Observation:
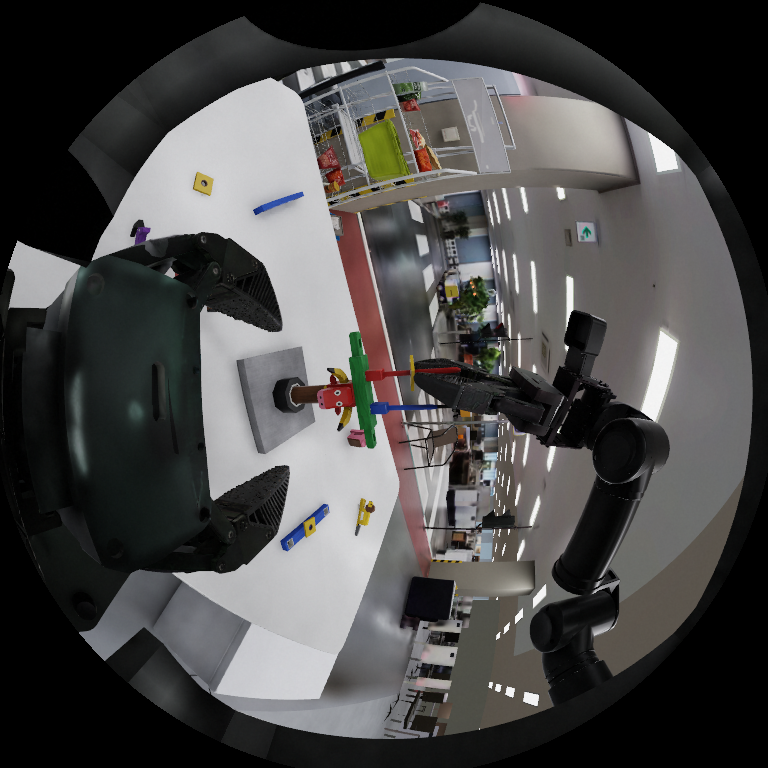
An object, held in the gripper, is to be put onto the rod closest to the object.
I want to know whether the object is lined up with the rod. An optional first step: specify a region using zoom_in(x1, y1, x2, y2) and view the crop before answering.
zoom_in(370, 320, 470, 420)
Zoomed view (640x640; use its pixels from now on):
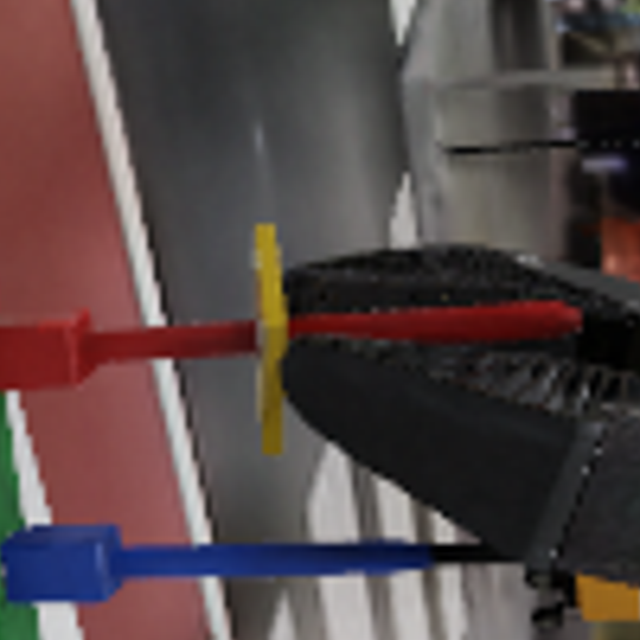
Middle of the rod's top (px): [85, 348]
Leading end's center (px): [258, 340]
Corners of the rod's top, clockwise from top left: [69, 322], [91, 307], [100, 373], [78, 390]
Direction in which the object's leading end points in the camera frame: [-1.00, 0.03, 0.04]
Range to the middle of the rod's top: 30.6 cm
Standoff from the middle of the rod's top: 0.032 m
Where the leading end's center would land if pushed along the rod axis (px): [82, 351]
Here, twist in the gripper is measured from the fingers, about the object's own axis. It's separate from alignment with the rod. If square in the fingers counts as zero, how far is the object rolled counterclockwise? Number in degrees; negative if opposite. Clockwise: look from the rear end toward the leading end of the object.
+19
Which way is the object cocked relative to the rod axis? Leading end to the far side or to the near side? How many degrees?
Near side, 18°
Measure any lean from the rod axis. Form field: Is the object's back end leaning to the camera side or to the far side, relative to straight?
The back end leans 18° to the far side.
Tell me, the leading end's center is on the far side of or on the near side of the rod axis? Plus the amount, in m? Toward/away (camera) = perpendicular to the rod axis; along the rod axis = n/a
Hard to tell from this view: probably between 0.011 m to the near side and 0.003 m to the far side. I'd look again from closer, or from another side.
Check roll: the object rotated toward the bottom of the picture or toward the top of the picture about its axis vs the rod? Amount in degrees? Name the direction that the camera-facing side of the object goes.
Down, 27°
